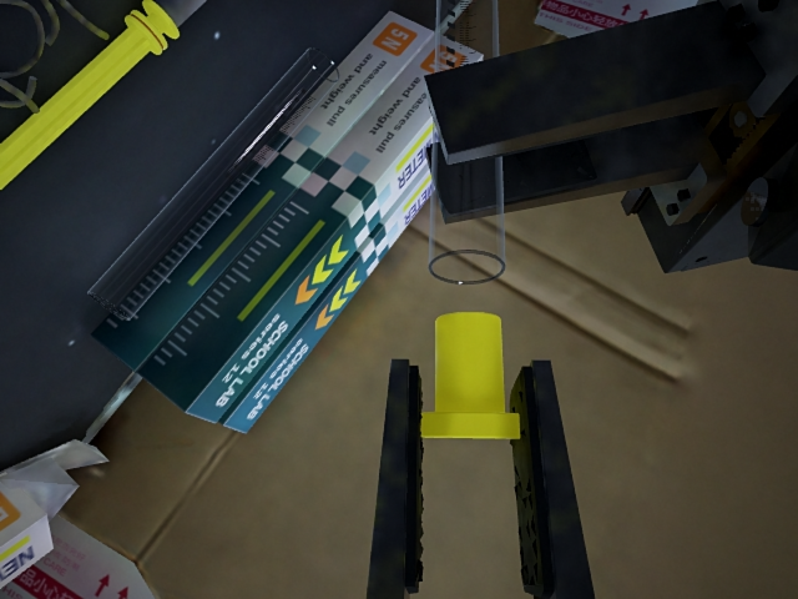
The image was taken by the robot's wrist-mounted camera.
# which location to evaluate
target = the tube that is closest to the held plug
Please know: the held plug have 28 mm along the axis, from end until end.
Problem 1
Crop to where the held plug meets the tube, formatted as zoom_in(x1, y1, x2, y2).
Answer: zoom_in(320, 190, 630, 500)
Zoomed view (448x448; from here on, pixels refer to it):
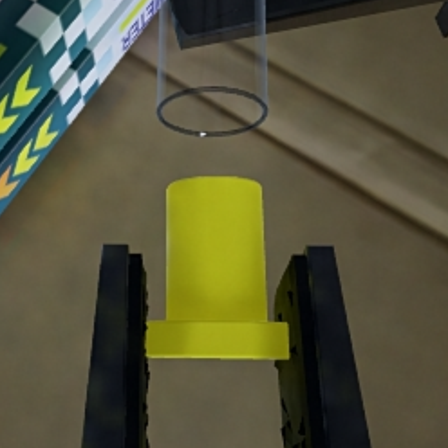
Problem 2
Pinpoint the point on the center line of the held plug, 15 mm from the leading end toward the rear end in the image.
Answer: (215, 274)
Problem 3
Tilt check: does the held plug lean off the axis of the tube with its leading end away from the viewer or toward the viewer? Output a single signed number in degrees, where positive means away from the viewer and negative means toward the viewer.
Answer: -7
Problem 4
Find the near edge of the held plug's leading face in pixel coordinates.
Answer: (214, 175)
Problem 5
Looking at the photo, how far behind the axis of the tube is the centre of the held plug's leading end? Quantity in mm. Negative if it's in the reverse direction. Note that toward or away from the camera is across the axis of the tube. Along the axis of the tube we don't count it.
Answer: 5.3
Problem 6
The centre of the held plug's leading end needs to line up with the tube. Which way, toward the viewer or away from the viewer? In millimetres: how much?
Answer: 5.3 mm toward
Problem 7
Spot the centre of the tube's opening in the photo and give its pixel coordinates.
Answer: (211, 115)
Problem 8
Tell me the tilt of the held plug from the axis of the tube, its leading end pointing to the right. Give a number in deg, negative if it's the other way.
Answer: -1
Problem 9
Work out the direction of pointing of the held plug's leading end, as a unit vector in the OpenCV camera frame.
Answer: [0.01, -0.97, 0.26]
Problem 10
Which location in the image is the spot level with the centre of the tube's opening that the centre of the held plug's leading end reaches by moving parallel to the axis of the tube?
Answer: (213, 128)
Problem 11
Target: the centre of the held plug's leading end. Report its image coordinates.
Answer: (213, 186)
